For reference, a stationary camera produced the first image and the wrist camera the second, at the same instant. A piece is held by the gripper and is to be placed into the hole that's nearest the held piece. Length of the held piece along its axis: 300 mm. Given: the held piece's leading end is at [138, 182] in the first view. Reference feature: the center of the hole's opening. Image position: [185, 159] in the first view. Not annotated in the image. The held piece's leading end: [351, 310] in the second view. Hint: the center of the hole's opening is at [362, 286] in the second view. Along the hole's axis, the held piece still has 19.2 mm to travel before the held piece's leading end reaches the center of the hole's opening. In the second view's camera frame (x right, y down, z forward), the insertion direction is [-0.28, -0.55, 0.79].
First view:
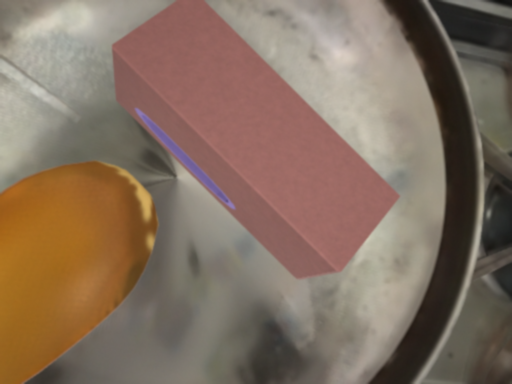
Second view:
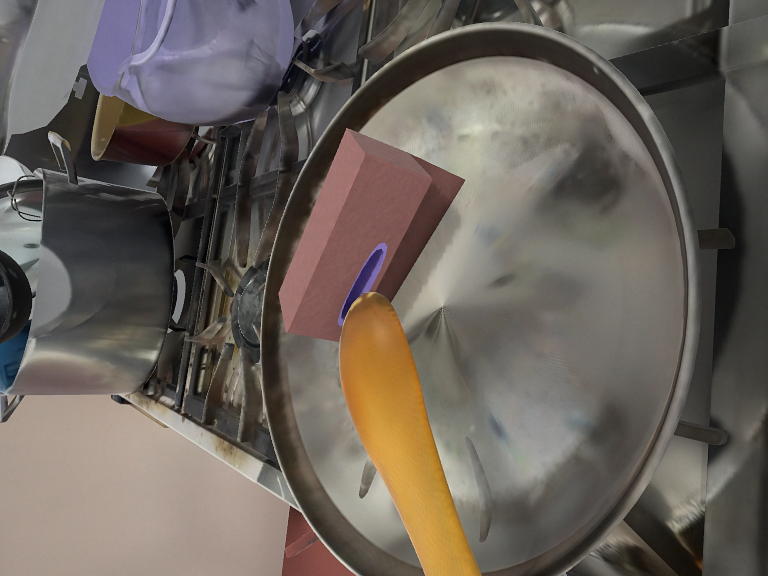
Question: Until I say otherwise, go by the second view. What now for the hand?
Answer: Move the piece 8.7 mm right and 4.3 mm to the far side. Then guide it straight in.

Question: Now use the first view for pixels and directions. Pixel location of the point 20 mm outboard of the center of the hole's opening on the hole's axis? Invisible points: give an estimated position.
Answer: [141, 198]

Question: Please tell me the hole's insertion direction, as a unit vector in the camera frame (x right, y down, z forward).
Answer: [0.65, -0.66, 0.38]

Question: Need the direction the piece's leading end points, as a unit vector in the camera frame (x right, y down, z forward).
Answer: [0.66, -0.66, 0.37]

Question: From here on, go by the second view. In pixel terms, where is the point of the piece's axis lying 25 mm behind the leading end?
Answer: [365, 348]

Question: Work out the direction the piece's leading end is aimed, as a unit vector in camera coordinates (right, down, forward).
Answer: [-0.28, -0.56, 0.78]

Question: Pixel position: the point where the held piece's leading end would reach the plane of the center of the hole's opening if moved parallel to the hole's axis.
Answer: [341, 286]

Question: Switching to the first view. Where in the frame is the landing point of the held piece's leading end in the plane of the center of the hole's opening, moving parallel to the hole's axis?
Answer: [182, 144]
